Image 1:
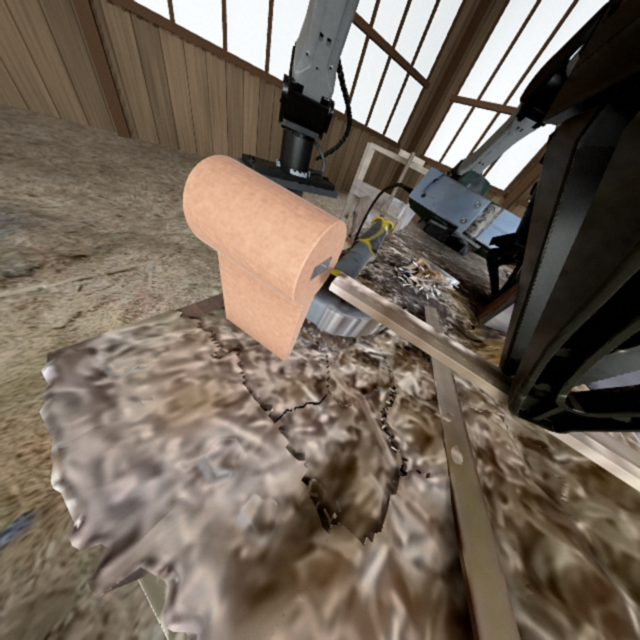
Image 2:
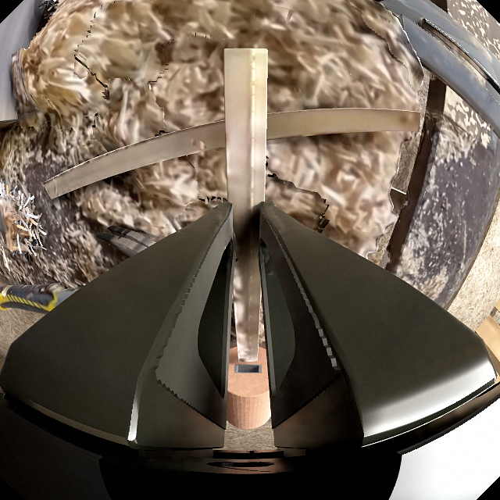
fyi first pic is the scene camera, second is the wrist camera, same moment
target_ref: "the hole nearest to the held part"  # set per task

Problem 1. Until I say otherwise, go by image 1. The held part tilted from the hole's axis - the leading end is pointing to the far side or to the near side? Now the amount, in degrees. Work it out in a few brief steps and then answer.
If it were straight, the held part would be seen about 78° from end-on
It's seen about 79° from end-on
Its tail end leans 79 - 78 = 1° to the far side, so its leading end points to the near side
=> 1° to the near side

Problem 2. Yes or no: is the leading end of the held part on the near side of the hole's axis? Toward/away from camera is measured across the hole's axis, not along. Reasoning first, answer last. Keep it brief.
Image 1: leading end at (334, 279), hole at (321, 267)
Image 2: leading end at (247, 359), hole at (248, 368)
Let g be the gap along the axis, d the offset away from image 1's camera, and s the offset downward in image 1
s ≈ 1.3 mm
In image 1 it looks 7.0 mm out along the axis: 0.96 g + 0.29 d = 7.0
In image 2 it looks -0.2 mm across the axis (right is positive): -0.85 d + 0.52 s = -0.2
Solving: g = 7.0 mm, d = 1.0 mm
=> no
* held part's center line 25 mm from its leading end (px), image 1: (386, 312)
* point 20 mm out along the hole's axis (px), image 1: (362, 293)
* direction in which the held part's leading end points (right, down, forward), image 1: [-0.82, -0.55, 0.13]
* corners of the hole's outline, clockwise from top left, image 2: (237, 364), (259, 365), (259, 372), (236, 372)
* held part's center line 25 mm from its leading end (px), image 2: (247, 329)
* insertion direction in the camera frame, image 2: [-0.02, 0.90, 0.45]
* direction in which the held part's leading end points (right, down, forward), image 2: [0.00, 0.90, 0.44]
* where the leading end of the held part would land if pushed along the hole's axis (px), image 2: (247, 366)
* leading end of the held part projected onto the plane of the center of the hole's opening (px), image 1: (320, 271)
